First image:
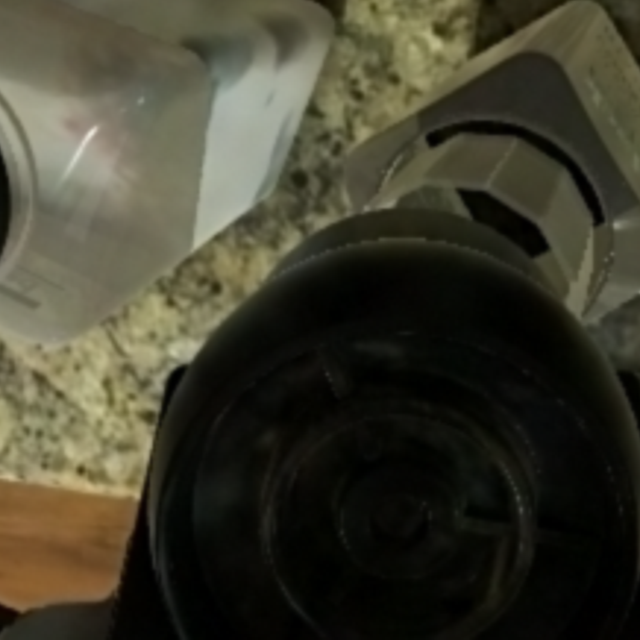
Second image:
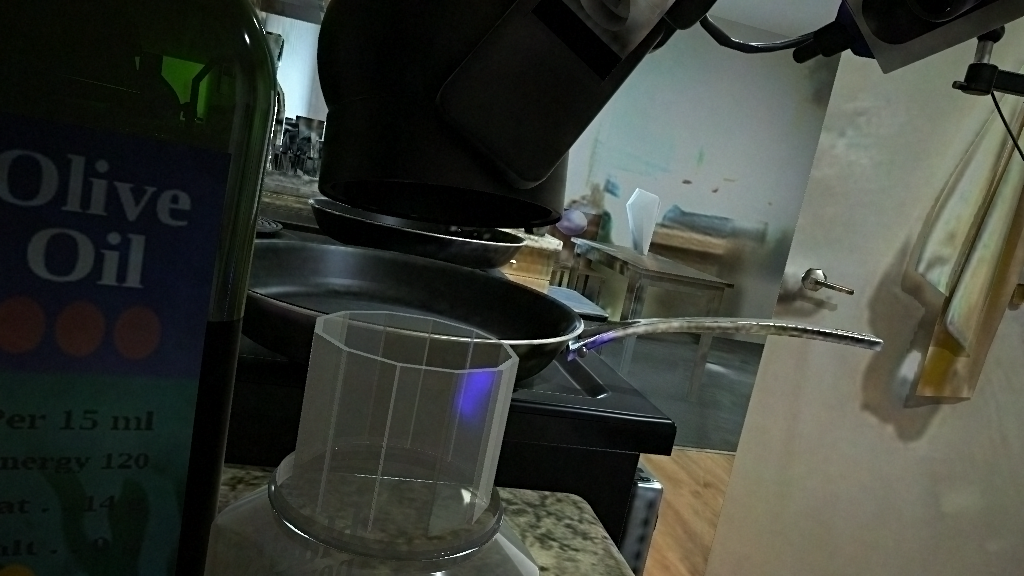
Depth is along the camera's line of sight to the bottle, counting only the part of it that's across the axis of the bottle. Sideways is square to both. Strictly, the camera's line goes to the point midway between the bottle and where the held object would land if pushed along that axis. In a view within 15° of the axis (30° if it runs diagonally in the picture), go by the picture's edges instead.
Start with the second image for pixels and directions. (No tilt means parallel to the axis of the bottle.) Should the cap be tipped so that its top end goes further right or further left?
right
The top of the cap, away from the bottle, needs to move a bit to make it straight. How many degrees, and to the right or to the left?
4.2° to the right
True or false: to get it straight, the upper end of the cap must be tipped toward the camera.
True
